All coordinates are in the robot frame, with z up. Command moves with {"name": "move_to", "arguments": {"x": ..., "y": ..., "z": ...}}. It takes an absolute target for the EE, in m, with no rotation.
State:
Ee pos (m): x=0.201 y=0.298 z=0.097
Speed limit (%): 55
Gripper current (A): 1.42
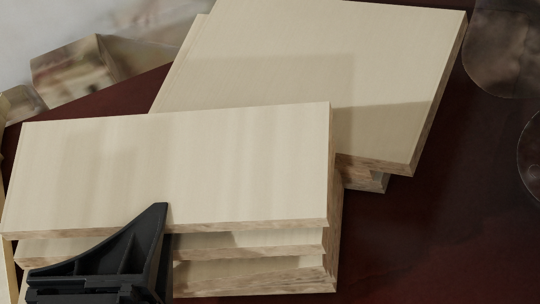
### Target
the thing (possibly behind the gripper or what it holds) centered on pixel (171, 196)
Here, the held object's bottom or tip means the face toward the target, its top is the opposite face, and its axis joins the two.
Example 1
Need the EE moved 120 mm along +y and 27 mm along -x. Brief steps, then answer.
Now at x=0.201 y=0.298 z=0.097
Move by x=-0.027 y=0.120 z=0.000
x: 0.201 - 0.027 = 0.174
y: 0.298 + 0.120 = 0.418
z: 0.097 + 0.000 = 0.097
Final answer: {"name": "move_to", "arguments": {"x": 0.174, "y": 0.418, "z": 0.097}}

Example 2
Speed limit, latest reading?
55%
